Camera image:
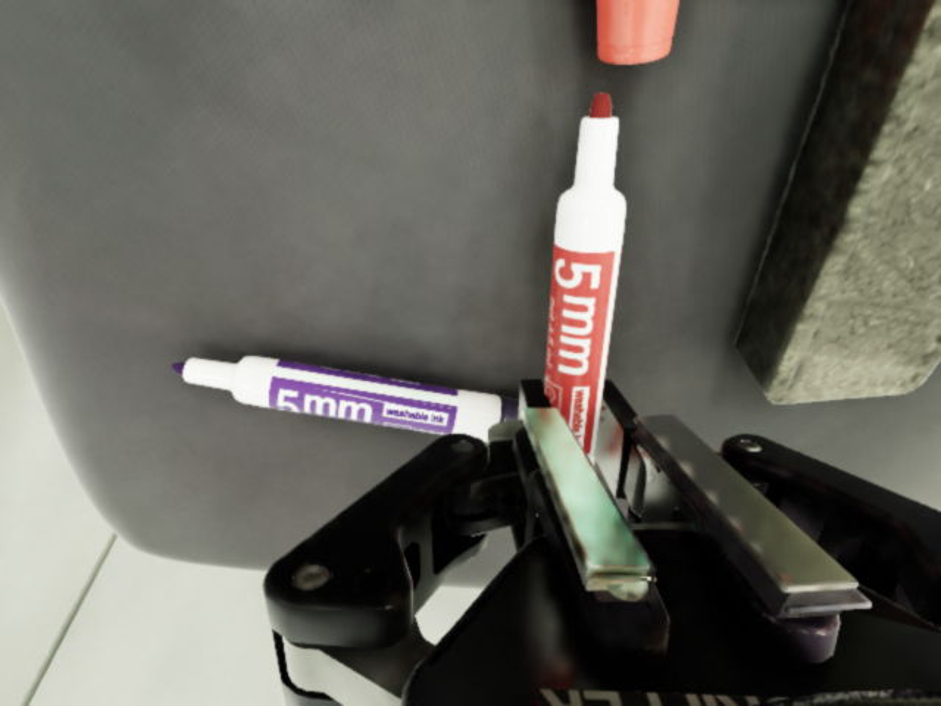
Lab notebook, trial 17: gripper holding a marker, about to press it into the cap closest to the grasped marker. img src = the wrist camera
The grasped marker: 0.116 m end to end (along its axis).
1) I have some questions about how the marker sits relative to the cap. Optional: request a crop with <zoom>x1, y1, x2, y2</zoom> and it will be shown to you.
<zoom>490, 0, 760, 270</zoom>
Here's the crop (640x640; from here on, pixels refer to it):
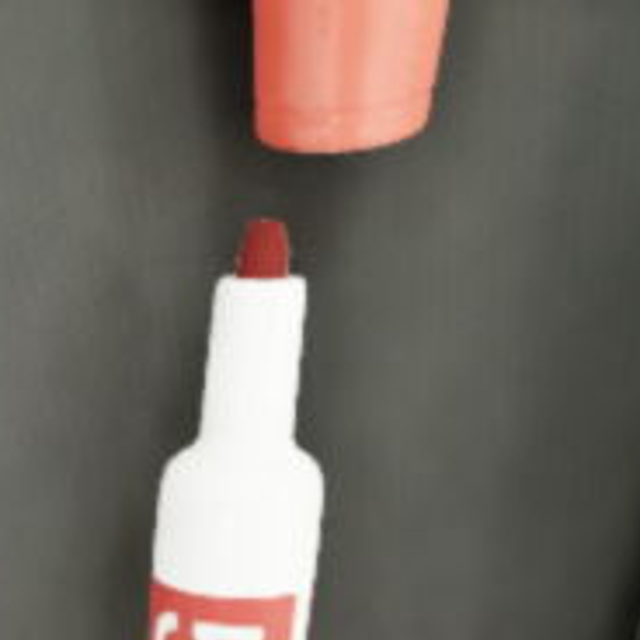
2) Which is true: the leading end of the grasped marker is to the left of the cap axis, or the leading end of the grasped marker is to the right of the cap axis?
left
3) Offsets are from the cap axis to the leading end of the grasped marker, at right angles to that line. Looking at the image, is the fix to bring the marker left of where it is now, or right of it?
The fix is to bring it right.
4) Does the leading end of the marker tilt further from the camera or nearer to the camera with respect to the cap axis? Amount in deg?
14° further
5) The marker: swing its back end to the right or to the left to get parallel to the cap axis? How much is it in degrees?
3° right
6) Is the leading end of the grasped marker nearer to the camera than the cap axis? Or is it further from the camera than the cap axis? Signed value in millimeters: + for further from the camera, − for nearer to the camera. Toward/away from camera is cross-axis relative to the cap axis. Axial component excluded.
-4.4
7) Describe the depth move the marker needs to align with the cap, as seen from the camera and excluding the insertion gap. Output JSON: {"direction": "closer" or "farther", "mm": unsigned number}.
{"direction": "farther", "mm": 4.4}
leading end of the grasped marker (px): (267, 220)
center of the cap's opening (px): (339, 130)
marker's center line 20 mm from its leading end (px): (246, 433)
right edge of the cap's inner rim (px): (415, 124)
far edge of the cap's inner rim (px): (339, 113)
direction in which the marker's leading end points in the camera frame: [-0.01, -0.88, -0.48]
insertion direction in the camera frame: [-0.12, -0.74, -0.66]
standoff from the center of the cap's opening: 6.3 mm
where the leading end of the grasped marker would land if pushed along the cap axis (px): (270, 148)
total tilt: 15°
